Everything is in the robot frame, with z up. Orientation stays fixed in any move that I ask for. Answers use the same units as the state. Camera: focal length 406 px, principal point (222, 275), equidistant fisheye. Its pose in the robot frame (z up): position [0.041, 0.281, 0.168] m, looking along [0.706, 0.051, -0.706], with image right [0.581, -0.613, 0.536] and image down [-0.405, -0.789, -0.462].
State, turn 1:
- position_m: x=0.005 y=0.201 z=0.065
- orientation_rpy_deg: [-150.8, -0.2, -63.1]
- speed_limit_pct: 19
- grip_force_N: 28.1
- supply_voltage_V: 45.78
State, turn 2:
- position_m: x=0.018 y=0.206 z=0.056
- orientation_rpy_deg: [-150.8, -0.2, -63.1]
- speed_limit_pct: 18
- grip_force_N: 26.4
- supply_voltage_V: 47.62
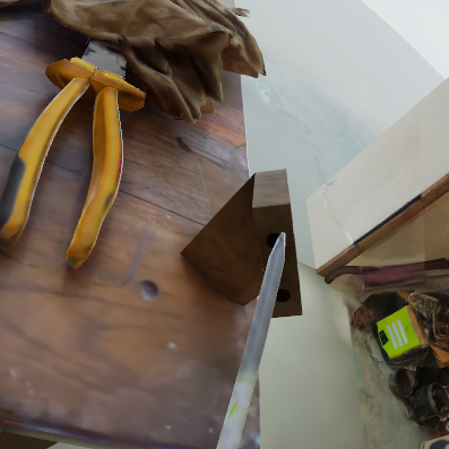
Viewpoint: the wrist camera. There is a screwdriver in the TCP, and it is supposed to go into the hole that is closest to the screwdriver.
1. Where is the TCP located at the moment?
x=0.018 y=0.206 z=0.056
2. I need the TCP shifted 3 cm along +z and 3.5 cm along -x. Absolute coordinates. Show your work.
Now at x=0.018 y=0.206 z=0.056
Move by x=-0.035 y=0.000 z=0.030
x: 0.018 - 0.035 = -0.017
y: 0.206 + 0.000 = 0.206
z: 0.056 + 0.030 = 0.086
Answer: x=-0.017 y=0.206 z=0.086
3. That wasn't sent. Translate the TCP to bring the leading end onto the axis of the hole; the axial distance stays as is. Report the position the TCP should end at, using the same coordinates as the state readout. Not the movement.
x=0.017 y=0.205 z=0.051
